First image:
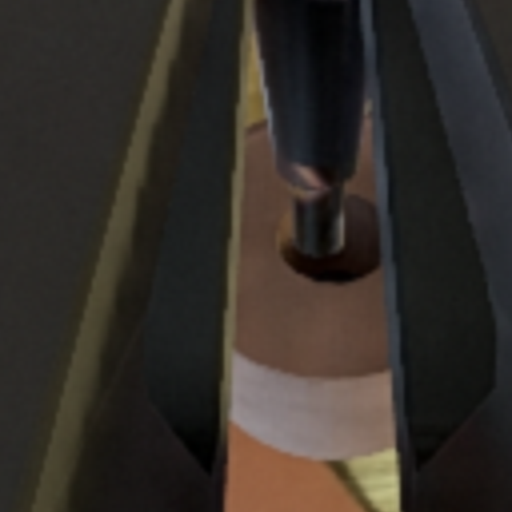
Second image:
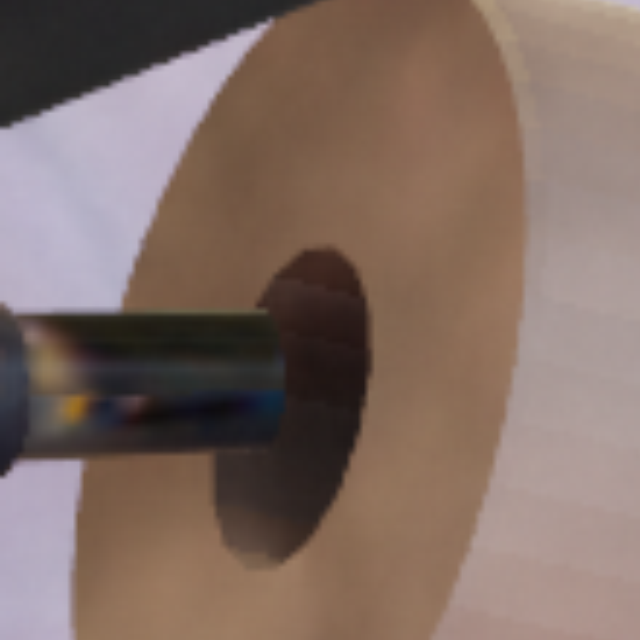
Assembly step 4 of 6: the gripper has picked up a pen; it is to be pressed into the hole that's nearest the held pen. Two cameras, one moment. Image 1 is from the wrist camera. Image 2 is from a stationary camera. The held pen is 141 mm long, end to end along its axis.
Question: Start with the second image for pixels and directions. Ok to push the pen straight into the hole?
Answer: Not yet. Swing the pen's back end 13° toward the top of the picture and 9° to the near side, pivoting on its leading end. Move the pen 2.6 mm to the far side. Then guide it straight in.
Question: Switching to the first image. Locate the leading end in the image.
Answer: (318, 241)
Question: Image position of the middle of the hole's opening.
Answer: (334, 236)
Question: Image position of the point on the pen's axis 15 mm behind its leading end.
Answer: (317, 139)
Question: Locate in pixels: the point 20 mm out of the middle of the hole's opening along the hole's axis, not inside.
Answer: (333, 138)
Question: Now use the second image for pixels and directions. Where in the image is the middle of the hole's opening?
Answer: (290, 407)
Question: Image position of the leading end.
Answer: (266, 380)
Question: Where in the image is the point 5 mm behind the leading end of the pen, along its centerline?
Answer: (140, 381)
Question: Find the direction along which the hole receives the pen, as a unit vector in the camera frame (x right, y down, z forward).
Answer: [0.79, 0.25, 0.57]
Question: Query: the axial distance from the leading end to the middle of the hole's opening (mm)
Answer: 2.5
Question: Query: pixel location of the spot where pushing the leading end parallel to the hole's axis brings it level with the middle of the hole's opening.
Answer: (323, 393)
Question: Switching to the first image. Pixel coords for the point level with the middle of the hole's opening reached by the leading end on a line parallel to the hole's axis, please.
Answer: (319, 251)
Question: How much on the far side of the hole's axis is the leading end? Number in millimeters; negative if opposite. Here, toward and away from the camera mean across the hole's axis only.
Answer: -2.0
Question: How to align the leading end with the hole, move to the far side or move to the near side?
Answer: far side
